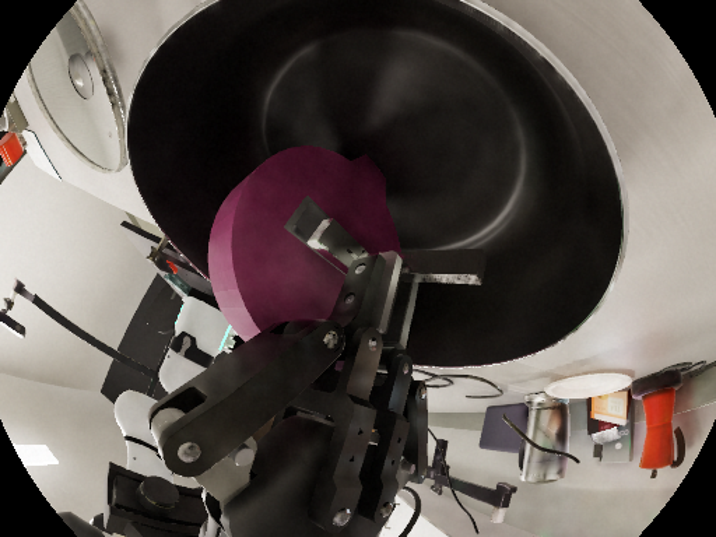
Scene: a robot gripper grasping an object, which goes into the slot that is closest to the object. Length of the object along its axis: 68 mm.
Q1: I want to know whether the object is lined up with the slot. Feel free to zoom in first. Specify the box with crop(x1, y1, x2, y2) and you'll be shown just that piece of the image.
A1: crop(220, 80, 540, 400)
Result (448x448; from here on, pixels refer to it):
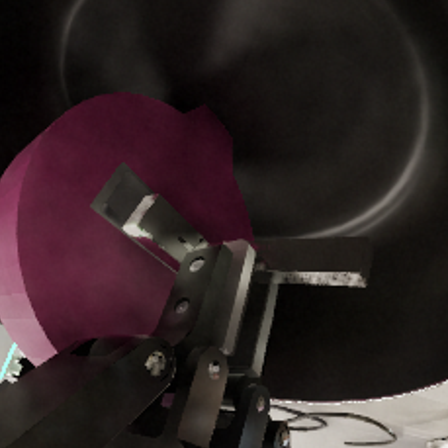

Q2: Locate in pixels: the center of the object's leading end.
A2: (183, 259)

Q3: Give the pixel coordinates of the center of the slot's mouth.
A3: (171, 241)

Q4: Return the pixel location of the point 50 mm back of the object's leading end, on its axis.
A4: (306, 254)

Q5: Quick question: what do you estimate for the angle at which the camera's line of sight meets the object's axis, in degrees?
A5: 44°

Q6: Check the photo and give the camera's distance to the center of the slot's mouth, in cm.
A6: 14.2 cm

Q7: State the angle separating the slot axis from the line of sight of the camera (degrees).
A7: 47°

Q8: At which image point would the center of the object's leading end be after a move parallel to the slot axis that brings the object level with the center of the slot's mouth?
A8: (174, 261)

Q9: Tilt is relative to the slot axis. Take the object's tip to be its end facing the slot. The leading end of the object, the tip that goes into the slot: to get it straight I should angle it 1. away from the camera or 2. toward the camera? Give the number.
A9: 2

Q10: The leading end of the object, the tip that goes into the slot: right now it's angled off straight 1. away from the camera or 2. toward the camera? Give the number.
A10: 1
